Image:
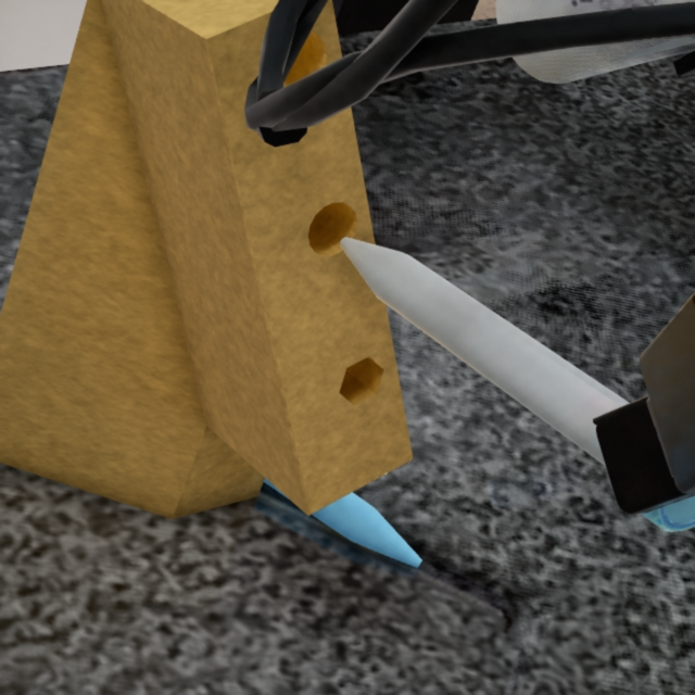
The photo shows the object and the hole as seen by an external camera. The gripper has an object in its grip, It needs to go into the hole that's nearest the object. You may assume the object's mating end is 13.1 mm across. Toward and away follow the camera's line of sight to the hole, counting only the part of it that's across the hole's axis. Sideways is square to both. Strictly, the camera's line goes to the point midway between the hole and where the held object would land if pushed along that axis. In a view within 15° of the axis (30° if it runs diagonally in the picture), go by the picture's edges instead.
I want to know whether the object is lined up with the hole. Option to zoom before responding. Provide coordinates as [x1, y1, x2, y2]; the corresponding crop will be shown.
[250, 110, 460, 320]
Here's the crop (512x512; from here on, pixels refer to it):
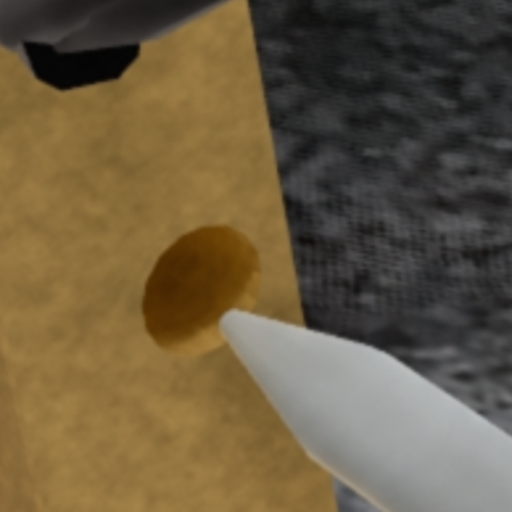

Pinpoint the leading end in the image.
(230, 322)

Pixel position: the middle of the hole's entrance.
(202, 291)

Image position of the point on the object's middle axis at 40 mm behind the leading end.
(451, 477)

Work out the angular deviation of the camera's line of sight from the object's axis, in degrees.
42°

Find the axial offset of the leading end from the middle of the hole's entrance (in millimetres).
4.5 mm

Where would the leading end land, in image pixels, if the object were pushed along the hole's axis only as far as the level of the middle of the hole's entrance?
(207, 307)

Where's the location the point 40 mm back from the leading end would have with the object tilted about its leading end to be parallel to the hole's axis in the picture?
(448, 470)

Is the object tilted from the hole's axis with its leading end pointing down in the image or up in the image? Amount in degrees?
Up, 1°

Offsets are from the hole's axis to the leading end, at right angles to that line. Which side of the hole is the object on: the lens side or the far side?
the far side

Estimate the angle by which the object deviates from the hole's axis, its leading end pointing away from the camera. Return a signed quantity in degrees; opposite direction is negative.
-1
